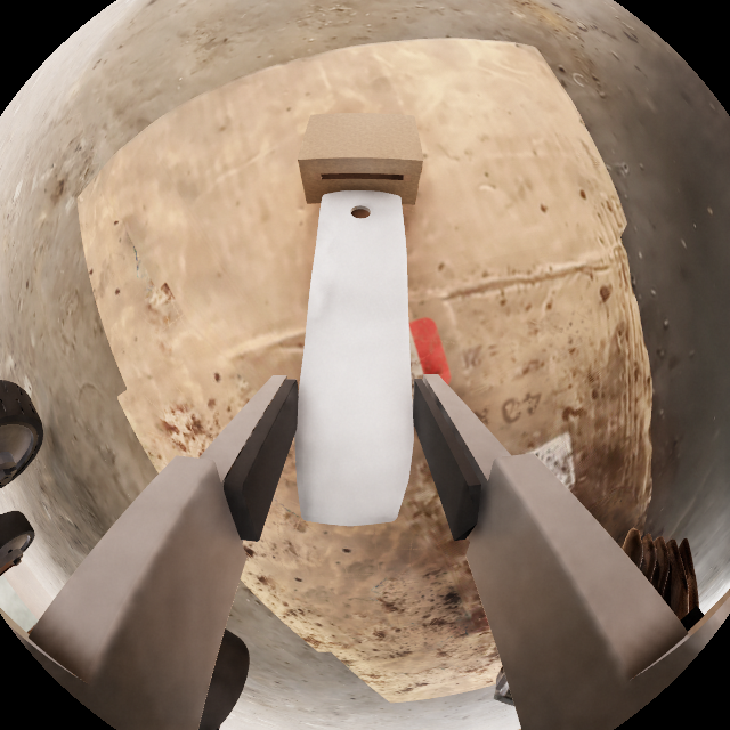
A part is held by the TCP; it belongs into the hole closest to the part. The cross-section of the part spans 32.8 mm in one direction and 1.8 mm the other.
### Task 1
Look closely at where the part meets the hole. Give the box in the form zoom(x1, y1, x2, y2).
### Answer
zoom(130, 110, 580, 560)
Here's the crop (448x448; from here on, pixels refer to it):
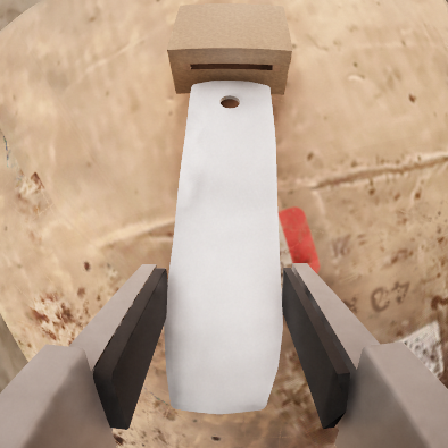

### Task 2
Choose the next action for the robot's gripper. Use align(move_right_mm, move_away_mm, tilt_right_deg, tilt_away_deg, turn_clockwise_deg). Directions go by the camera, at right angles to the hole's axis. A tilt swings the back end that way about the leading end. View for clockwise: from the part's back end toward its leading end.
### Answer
align(-0.4, -6.8, 1, 6, -1)
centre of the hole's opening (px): x=231, y=66
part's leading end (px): x=232, y=82
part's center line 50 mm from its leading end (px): x=228, y=172
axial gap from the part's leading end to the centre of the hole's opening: 2.9 mm
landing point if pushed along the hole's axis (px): x=232, y=77
